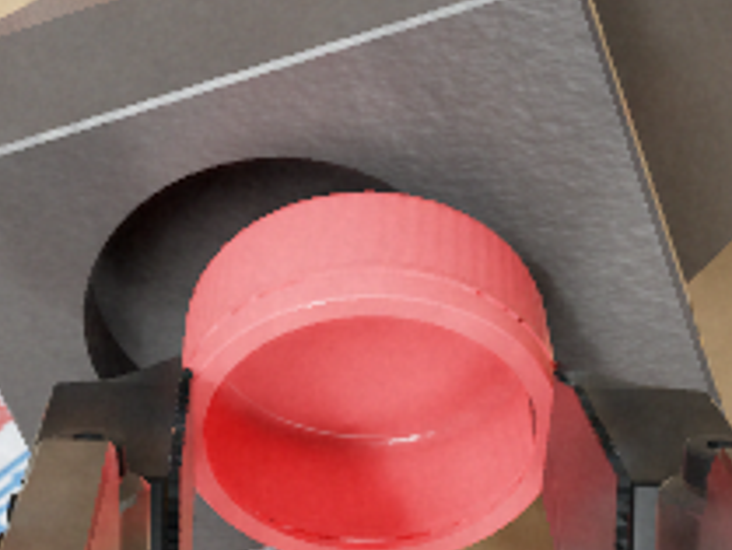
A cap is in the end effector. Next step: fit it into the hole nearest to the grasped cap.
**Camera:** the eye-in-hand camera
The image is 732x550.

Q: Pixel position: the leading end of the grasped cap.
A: (364, 318)
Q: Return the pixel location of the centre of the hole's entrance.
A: (279, 323)
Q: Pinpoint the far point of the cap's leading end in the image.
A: (367, 440)
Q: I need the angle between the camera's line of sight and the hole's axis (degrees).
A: 37 degrees
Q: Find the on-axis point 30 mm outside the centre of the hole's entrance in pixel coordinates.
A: (280, 506)
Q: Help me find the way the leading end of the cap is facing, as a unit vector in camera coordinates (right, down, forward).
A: [0.02, -0.56, 0.83]
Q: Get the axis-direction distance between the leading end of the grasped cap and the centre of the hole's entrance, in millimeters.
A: 3.7 mm
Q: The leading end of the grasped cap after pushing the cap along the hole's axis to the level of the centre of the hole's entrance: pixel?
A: (363, 298)
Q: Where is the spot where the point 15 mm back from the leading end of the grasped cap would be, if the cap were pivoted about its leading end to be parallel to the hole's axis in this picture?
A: (370, 405)
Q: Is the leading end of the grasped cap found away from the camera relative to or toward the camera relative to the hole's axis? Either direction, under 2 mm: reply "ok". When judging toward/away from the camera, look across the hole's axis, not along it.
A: toward
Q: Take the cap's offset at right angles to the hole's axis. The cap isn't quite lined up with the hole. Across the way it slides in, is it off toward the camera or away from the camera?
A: toward
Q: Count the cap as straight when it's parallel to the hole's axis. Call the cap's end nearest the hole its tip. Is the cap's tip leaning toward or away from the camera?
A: It's leaning toward the camera.
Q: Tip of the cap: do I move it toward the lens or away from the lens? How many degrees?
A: Away from the lens, 7°
